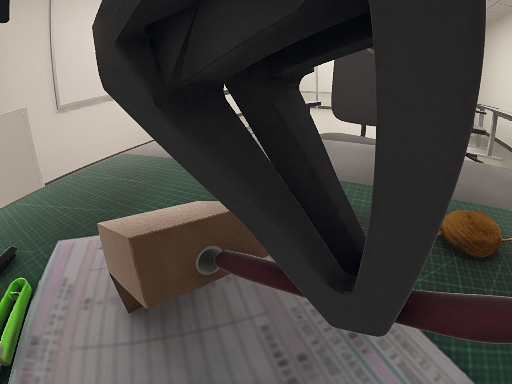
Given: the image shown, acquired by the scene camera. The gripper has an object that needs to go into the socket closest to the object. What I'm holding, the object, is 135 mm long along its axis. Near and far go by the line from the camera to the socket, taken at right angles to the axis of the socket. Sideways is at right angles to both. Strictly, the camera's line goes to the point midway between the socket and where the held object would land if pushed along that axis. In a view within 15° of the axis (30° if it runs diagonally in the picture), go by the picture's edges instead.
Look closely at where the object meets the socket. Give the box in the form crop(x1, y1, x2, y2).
crop(180, 190, 310, 320)
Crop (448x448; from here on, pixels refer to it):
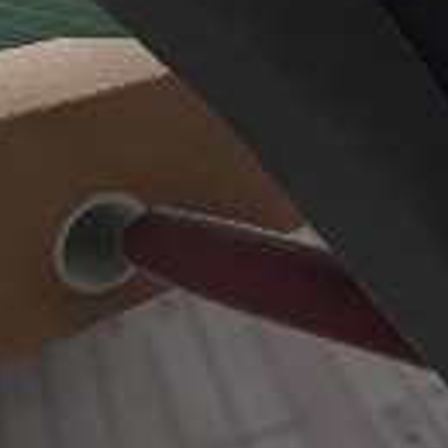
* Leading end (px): (135, 234)
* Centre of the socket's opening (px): (104, 242)
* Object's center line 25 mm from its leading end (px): (317, 290)
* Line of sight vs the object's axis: 40 degrees
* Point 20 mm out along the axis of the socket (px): (235, 281)
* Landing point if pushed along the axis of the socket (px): (122, 230)
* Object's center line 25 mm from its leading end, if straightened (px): (315, 280)

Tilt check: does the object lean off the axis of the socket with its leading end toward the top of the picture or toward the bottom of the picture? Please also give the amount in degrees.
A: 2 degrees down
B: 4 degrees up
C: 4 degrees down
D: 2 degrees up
D

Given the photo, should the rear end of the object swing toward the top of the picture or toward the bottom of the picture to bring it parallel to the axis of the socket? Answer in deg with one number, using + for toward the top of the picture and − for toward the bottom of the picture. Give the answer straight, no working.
2

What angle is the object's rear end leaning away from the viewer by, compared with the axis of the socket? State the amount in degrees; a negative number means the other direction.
1

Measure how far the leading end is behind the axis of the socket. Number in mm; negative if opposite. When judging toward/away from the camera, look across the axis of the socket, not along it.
1.8
